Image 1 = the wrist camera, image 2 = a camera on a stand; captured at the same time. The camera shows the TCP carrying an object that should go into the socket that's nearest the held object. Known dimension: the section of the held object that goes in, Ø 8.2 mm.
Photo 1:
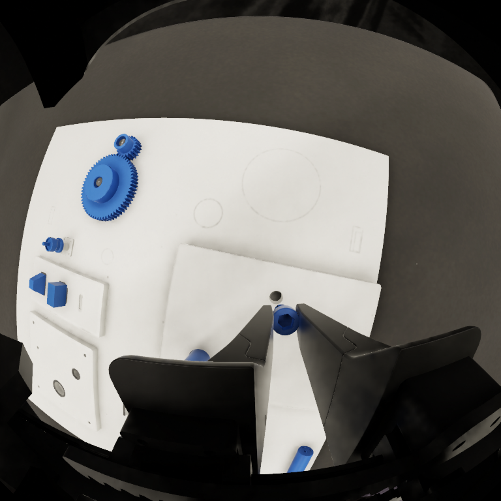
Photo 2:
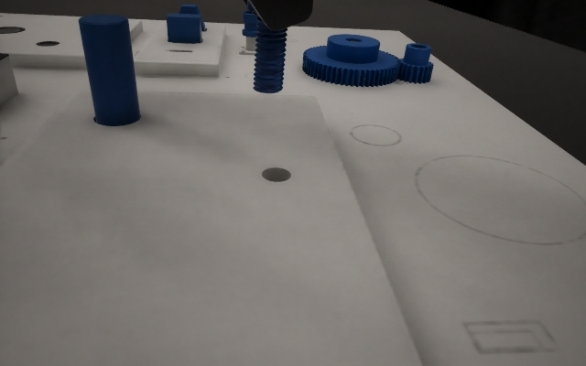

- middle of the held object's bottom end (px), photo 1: [281, 311]
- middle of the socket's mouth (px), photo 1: [276, 297]
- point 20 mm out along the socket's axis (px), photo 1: [277, 301]
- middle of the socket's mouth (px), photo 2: [276, 174]
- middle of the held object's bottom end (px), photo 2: [267, 88]
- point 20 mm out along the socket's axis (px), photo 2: [279, 113]
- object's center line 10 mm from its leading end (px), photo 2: [270, 52]
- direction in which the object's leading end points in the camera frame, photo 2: [-0.09, 0.86, 0.50]
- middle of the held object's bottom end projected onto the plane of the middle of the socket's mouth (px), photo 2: [264, 177]
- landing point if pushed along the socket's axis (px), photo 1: [278, 303]

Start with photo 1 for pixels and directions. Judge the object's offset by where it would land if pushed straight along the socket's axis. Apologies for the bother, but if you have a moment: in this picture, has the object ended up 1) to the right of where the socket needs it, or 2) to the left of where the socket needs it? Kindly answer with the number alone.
1

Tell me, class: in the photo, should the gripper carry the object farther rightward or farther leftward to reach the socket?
It should carry it farther leftward.

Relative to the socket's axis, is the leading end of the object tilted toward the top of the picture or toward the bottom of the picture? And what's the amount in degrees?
1° down

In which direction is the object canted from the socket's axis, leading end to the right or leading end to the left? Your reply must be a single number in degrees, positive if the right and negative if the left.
-1

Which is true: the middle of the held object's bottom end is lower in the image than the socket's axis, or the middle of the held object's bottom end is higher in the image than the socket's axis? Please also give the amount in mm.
4.1 mm lower

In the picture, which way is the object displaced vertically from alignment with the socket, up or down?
Down
